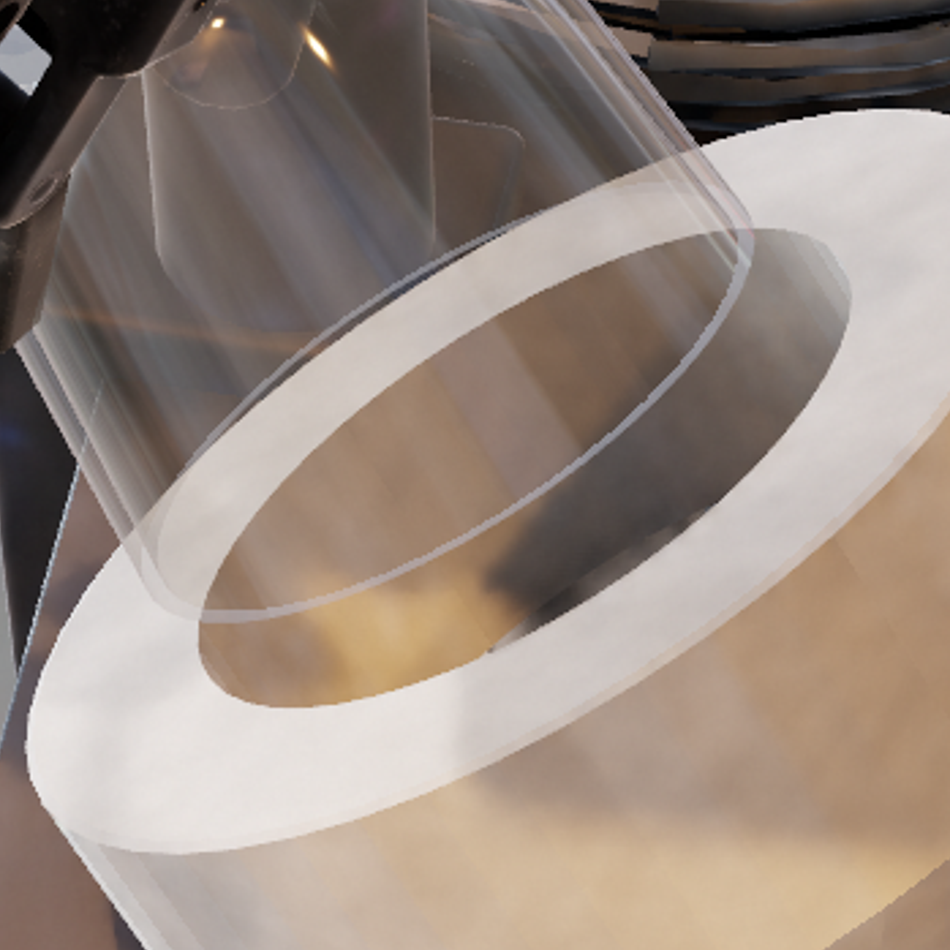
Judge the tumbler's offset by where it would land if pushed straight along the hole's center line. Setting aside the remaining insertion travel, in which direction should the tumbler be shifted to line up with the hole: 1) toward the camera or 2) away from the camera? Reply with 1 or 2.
1
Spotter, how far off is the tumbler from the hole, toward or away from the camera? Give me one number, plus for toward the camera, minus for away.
-18.2 mm
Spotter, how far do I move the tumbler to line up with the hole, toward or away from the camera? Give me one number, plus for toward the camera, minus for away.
+18.2 mm
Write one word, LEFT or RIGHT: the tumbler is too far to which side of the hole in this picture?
LEFT
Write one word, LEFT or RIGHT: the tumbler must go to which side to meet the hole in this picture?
RIGHT
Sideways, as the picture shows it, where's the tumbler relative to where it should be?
Too far left
